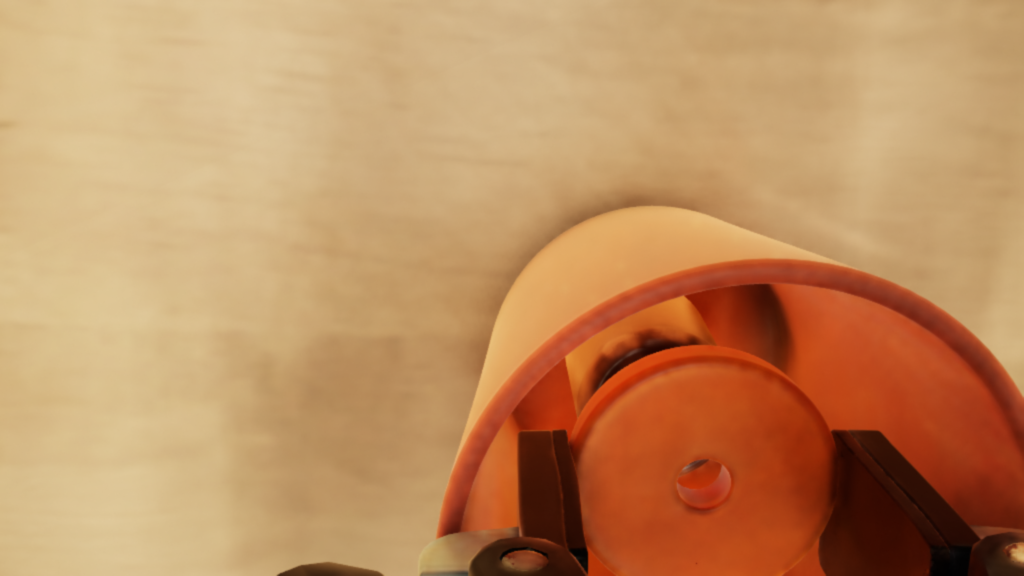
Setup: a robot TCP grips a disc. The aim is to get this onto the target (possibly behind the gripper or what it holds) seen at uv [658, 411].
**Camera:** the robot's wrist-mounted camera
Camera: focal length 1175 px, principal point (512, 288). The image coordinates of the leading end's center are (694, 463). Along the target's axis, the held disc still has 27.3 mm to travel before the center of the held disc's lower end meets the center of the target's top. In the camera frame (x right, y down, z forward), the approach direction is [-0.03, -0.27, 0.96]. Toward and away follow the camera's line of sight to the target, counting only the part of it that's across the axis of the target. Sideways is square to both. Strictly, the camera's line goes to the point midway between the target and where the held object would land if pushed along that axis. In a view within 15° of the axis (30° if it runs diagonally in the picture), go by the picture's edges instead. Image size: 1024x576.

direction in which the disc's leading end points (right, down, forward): [-0.04, -0.25, 0.97]
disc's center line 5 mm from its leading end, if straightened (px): (701, 478)
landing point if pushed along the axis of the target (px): (665, 395)
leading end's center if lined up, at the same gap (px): (687, 482)

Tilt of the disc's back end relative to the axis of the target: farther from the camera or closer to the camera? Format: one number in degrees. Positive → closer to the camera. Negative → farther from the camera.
1.0

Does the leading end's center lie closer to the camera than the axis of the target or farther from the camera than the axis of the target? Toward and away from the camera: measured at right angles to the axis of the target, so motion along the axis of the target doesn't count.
closer

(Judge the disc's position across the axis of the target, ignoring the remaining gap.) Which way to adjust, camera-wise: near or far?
Far.
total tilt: 1.5 degrees
